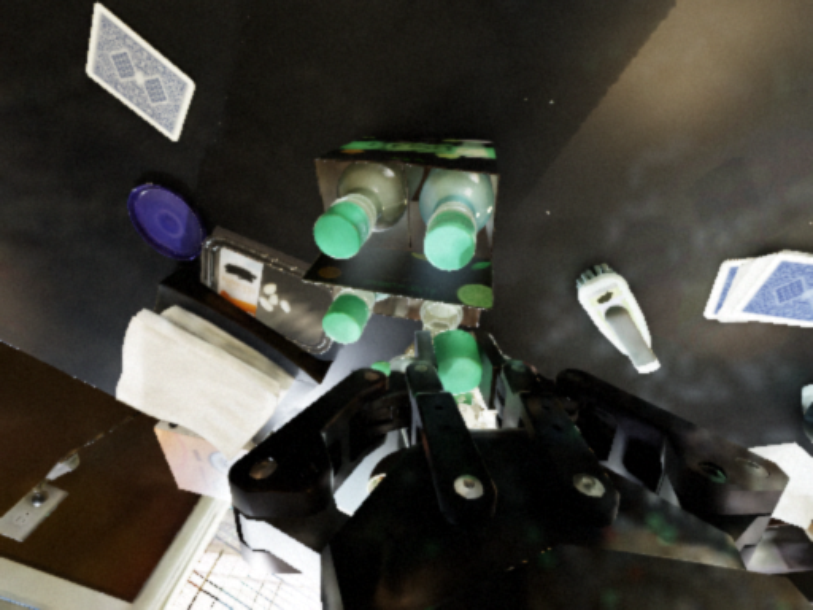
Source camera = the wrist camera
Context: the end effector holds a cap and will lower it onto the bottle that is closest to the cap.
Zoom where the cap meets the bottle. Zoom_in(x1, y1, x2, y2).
zoom_in(380, 250, 540, 410)
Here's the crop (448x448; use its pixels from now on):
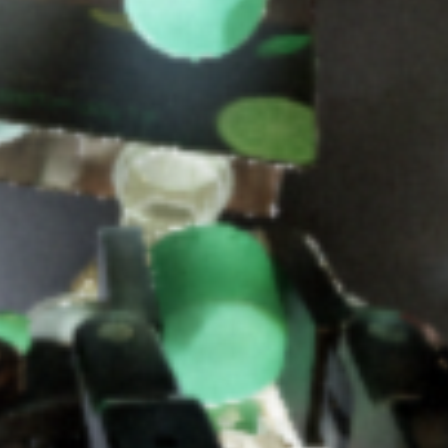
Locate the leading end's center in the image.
(203, 277)
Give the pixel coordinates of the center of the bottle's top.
(164, 234)
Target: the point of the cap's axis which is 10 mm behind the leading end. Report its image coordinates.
(210, 314)
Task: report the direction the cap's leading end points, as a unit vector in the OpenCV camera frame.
[0.00, -0.52, 0.85]
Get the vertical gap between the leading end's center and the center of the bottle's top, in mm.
22.4
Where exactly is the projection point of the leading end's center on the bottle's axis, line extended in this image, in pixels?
(154, 309)
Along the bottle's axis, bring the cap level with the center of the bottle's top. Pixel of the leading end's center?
(209, 204)
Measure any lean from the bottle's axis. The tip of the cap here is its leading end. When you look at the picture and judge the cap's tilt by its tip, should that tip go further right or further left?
The tip should go further right.
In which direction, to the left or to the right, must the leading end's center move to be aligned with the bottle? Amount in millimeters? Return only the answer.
8.3 mm left
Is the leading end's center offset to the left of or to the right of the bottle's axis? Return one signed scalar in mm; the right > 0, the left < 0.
8.3
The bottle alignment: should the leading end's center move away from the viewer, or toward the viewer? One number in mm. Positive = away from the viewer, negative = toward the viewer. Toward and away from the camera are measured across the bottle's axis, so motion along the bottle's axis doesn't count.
9.2
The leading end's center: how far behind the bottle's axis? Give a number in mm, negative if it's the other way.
-9.2
